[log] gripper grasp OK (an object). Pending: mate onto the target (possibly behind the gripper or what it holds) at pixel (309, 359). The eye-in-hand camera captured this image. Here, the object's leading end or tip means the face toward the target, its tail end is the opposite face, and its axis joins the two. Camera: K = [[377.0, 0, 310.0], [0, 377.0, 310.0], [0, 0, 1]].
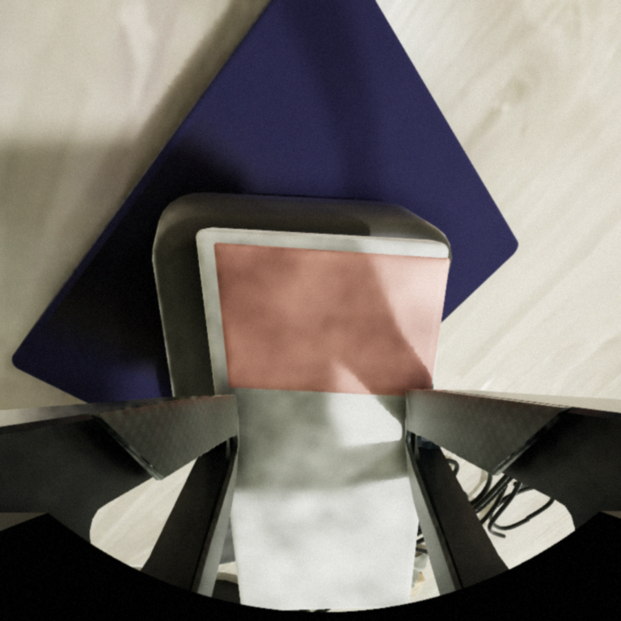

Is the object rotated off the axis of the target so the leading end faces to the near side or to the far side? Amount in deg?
20 deg to the far side
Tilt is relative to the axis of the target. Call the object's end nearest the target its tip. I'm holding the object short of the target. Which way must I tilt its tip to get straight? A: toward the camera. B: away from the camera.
A
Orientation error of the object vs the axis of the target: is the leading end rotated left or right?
right
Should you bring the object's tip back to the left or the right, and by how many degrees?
The left, 9°
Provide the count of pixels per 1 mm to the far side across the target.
2.5
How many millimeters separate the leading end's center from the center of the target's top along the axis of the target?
26.1 mm
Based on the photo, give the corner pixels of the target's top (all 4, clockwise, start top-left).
(154,225), (462,229), (398,437), (185,465)
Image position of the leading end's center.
(328,425)
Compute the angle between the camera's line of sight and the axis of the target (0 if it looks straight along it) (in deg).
41
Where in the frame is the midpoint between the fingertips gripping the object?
(323,424)
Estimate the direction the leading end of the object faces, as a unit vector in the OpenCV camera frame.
[0.02, -0.26, 0.97]
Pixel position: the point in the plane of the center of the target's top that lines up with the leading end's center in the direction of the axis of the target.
(306,360)
